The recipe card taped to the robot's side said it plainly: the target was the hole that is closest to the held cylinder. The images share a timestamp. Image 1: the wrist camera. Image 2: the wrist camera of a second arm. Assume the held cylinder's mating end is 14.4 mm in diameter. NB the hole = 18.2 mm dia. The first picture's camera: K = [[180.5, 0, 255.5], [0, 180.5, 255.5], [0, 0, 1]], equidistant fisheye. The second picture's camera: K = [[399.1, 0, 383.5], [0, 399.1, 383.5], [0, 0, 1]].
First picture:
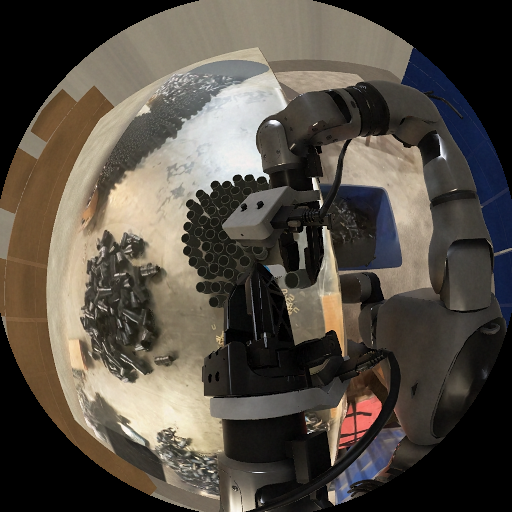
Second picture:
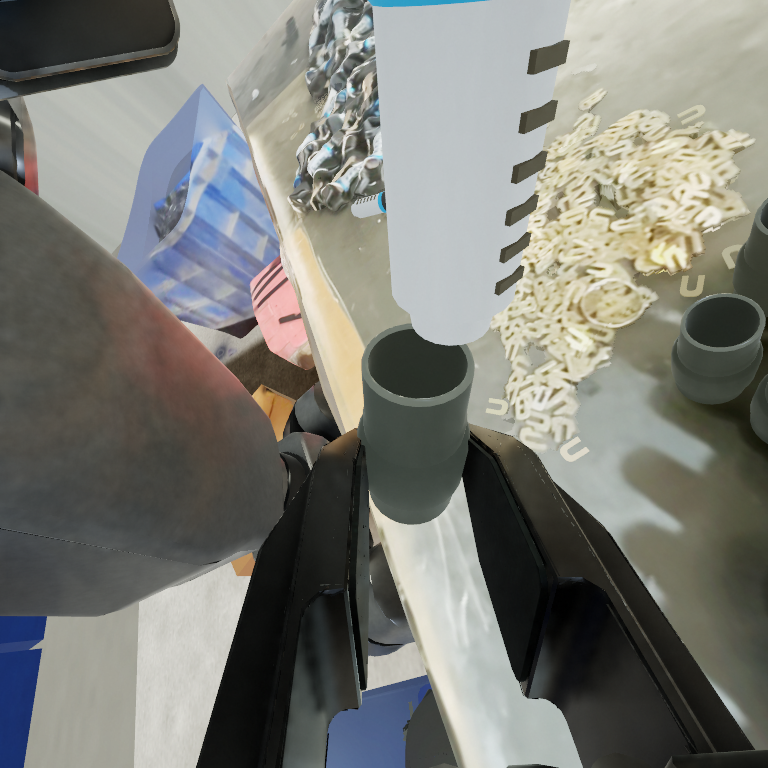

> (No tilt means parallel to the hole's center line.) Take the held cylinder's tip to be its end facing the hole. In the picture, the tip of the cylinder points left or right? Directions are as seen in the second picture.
right

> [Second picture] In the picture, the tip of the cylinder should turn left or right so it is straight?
left

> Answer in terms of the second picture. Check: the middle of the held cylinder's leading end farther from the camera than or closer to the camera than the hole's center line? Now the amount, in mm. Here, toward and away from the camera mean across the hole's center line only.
Closer, 11.5 mm

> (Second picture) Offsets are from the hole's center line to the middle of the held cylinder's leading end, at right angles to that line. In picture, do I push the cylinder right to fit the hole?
No

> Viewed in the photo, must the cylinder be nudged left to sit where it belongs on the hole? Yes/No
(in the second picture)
Yes

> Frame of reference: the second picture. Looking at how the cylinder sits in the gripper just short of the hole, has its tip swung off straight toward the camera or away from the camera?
Its tip has swung 2° toward the camera.

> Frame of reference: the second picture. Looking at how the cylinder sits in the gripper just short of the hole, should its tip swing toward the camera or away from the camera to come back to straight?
Its tip should swing 2° away from the camera.
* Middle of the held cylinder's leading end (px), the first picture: (281, 270)
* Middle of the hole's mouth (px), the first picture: (291, 280)
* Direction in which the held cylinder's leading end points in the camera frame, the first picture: [0.66, -0.02, 0.75]
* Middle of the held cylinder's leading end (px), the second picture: (450, 320)
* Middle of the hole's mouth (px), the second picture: (417, 358)
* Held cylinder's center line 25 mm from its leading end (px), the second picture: (464, 78)
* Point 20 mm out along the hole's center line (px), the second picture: (421, 261)
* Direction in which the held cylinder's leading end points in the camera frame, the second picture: [0.07, 0.69, 0.72]
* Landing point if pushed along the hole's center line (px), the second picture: (440, 410)
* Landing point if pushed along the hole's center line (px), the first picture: (290, 269)
